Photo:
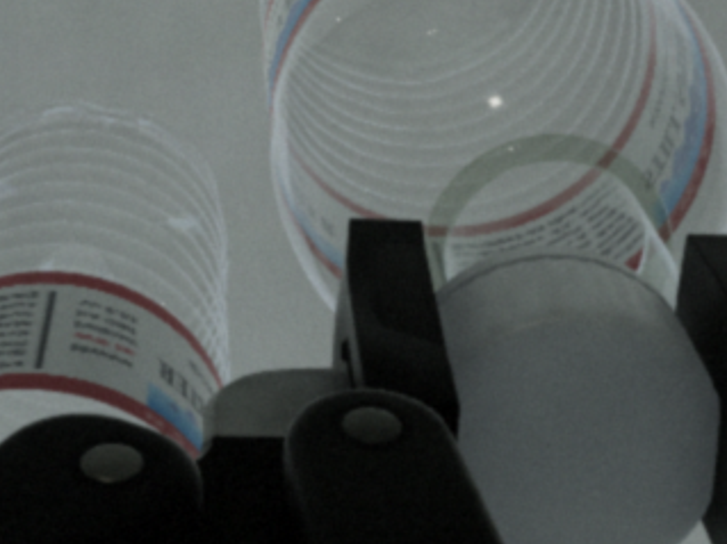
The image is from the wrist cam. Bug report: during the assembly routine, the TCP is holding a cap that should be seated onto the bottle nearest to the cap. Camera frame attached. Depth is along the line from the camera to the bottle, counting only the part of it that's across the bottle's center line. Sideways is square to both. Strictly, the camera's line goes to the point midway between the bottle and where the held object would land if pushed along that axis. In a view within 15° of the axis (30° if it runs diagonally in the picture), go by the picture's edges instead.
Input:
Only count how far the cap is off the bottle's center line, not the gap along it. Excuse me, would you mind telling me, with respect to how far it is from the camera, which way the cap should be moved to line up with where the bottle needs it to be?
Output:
Farther from the camera
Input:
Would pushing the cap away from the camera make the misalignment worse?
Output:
No
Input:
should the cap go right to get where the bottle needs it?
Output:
yes
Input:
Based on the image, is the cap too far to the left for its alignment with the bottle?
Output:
Yes
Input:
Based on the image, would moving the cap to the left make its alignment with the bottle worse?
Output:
Yes
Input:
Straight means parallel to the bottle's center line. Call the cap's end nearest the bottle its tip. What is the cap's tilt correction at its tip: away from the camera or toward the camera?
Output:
The tip needs 3° toward the camera.
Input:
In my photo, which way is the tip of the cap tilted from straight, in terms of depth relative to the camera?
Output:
Away from the camera
